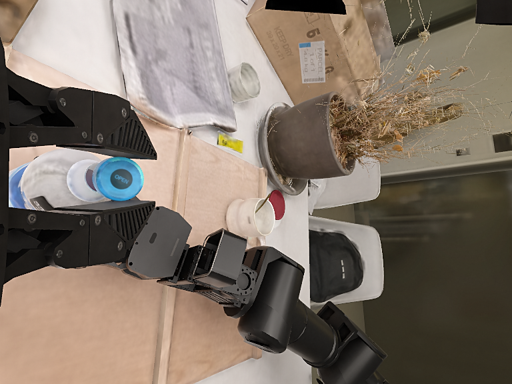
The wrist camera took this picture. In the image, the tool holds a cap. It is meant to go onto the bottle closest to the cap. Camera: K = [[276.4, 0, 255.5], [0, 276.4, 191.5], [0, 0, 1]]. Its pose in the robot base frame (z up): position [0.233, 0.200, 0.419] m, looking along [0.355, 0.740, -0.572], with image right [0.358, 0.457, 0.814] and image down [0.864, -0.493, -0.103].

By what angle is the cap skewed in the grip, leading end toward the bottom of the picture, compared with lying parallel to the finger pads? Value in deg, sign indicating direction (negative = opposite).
-1
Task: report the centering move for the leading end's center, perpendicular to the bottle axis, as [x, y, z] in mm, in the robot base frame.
[-3.6, -1.7, 0.0]
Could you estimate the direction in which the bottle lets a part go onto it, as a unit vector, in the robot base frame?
[0.00, 0.00, -1.00]
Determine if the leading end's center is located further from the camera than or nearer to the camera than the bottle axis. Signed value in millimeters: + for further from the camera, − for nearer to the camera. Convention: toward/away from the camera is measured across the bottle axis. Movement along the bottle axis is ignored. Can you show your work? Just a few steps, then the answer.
Leading end at [116, 178], bottle at [101, 178]
Gap along the axis ≈ 15.9 mm
Pushed straight on, it lands at [105, 181]
Its miss has a component of 3.2 px further from the camera
Scale that way ≈ 1.32 px/mm
Offset = 3.2 / 1.32 = 2.4 mm
Answer: 2.4
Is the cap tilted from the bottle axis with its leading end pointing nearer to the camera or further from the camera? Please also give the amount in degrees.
20° further
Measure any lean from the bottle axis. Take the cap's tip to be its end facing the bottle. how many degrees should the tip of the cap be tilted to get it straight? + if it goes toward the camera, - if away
+20°
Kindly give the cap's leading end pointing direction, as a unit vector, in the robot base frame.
[0.01, 0.34, -0.94]
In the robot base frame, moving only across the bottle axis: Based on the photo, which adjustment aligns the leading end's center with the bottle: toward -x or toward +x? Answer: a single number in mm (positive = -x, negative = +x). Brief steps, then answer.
Move toward the bottom of the picture ≈ -3.1 mm, along [0.97, -0.23, 0.00]
Move further from the camera ≈ -2.4 mm, along [0.23, 0.97, 0.00]
x: -3.1 × 0.97 + -2.4 × 0.23 = -3.6 mm
Answer: 3.6
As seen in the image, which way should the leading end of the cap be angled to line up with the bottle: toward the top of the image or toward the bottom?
bottom
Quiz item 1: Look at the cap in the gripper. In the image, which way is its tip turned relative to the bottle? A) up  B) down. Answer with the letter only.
A
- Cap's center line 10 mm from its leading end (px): [119, 178]
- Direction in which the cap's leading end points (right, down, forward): [-0.60, -0.06, 0.79]
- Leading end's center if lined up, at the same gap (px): [111, 175]
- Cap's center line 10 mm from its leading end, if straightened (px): [123, 176]
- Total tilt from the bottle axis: 20°
